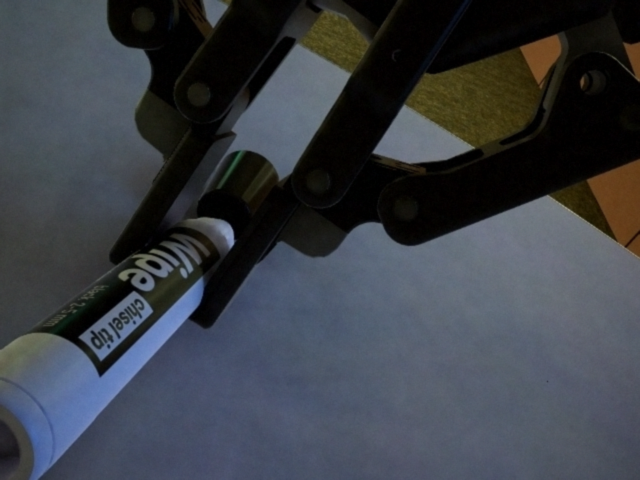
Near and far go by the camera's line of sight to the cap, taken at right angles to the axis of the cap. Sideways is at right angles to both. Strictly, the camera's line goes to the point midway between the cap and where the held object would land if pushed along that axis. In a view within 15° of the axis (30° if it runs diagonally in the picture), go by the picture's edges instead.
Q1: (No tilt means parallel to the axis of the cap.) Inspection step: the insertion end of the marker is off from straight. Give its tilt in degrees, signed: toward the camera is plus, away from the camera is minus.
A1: -14°

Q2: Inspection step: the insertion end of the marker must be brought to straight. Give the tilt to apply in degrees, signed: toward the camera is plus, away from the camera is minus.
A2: 14°

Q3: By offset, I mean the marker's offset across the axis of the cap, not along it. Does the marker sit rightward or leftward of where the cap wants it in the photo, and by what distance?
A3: Rightward, 2 mm

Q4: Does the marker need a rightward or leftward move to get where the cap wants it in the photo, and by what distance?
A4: Leftward, 2 mm
